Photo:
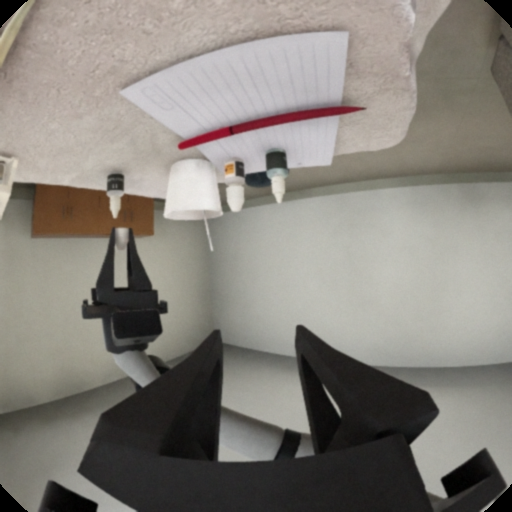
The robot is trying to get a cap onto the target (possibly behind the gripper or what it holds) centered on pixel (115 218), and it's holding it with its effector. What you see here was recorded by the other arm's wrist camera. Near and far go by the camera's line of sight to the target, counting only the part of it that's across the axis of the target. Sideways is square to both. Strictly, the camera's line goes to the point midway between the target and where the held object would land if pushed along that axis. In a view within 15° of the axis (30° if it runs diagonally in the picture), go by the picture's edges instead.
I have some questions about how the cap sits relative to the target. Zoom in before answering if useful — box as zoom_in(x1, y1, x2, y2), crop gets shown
zoom_in(70, 180, 170, 280)
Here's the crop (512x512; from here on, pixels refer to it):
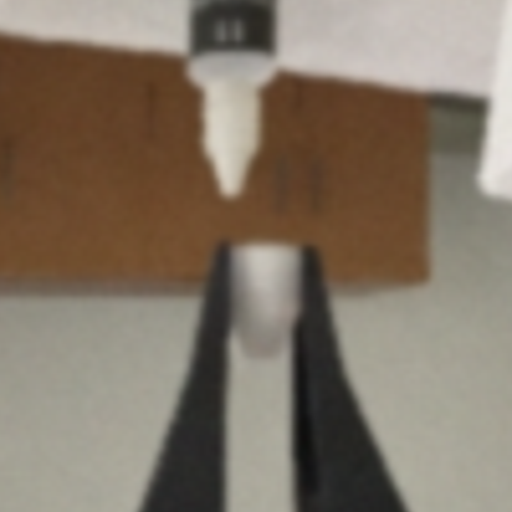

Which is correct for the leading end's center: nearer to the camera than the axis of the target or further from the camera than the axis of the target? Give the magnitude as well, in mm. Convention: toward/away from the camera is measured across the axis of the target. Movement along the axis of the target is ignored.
Unclear from this view: somewhere between 8 mm nearer and 20 mm further. I'd look again from closer, or from another side.

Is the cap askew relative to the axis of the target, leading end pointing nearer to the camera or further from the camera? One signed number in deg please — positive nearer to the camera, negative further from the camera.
-1
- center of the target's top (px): [231, 194]
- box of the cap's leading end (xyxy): [224, 244, 301, 255]
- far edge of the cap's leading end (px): [262, 255]
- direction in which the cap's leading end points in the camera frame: [-0.05, -1.00, 0.01]
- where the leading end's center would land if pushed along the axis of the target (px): [262, 201]
